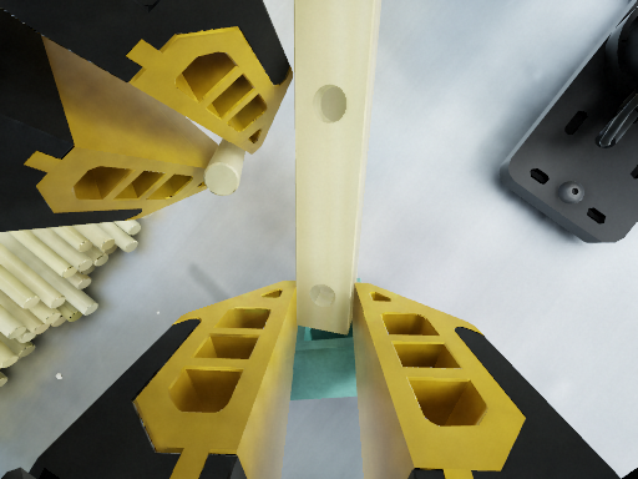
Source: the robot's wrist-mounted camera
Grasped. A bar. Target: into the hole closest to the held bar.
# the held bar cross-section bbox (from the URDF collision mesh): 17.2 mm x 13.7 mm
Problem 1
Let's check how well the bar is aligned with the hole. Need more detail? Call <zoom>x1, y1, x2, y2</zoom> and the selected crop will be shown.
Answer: <zoom>220, 150, 520, 450</zoom>
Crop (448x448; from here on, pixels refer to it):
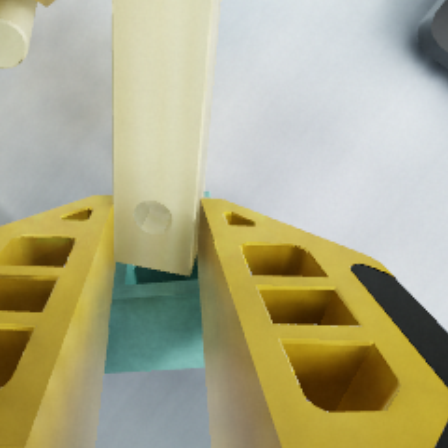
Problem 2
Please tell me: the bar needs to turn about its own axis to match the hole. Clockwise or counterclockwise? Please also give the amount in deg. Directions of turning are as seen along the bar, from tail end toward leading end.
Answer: Counterclockwise, 13°
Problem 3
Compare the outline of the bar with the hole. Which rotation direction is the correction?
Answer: Counterclockwise
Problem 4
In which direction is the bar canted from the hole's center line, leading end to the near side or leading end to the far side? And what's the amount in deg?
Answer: Near side, 1°
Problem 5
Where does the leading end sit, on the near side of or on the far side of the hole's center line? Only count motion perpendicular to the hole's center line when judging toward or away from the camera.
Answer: Near side
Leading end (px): [158, 250]
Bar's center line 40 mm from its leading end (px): [165, 83]
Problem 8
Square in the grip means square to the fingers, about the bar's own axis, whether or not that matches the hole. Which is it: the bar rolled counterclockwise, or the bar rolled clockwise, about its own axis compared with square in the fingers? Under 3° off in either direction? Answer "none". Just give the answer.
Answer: Clockwise
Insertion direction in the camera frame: [0.13, 0.89, 0.44]
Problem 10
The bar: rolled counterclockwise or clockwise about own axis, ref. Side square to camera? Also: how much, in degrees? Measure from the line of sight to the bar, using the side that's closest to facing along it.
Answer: Clockwise, 12°
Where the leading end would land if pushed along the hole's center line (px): [163, 285]
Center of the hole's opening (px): [163, 259]
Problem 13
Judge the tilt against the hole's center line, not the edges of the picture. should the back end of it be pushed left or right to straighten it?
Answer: left
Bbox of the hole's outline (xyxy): [125, 237, 203, 285]
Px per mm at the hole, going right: 3.9
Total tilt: 9°
